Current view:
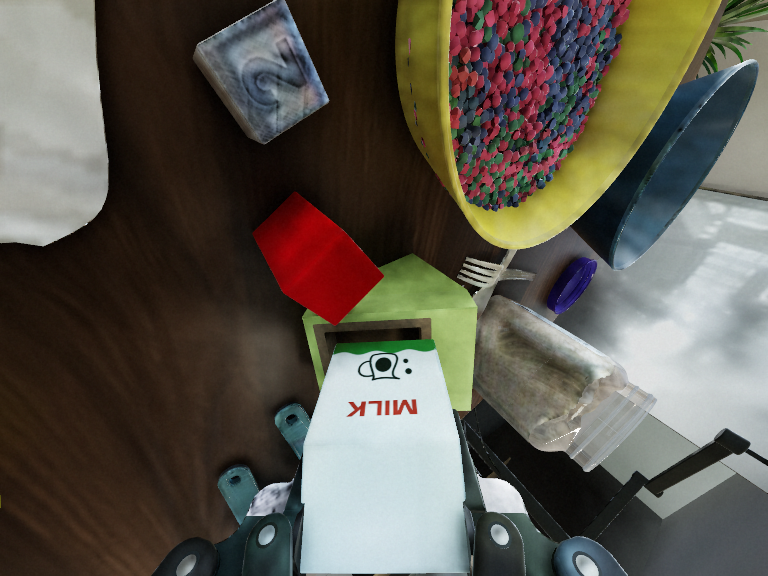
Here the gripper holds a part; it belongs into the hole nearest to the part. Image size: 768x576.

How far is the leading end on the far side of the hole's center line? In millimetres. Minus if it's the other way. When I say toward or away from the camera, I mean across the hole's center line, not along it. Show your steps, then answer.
Leading end at [388, 378], hole at [376, 368]
Gap along the axis ≈ 9.9 mm
Pushed straight in, it lands at [388, 365]
Its miss has a component of 3.4 px nearer to the camera
Scale that way ≈ 1.35 px/mm
Offset = 3.4 / 1.35 = 2.5 mm
Answer: -2.5
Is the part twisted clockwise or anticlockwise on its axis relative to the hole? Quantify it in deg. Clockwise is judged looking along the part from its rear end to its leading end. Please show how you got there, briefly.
Across its leading end, its midline runs from [343, 379] to [434, 376]
Matched to the hole, that would run from [343, 380] to [434, 376]
So it's rolled about 0°
Answer: 0°
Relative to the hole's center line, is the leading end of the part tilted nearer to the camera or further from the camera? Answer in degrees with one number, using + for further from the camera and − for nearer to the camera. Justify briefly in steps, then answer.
If it were straight, the part would be seen about 43° from end-on
It's seen about 44° from end-on
Its rear end leans 44 - 43 = 1° further from the camera, so its leading end points nearer to the camera
Answer: -1
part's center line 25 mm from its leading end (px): [387, 417]
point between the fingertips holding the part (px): [387, 421]
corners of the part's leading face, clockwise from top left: [336, 342], [434, 337], [434, 409], [349, 412]
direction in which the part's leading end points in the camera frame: [0.03, -0.43, 0.90]
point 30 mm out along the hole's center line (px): [373, 411]
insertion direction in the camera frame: [0.03, -0.40, 0.91]
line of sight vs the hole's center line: 41°
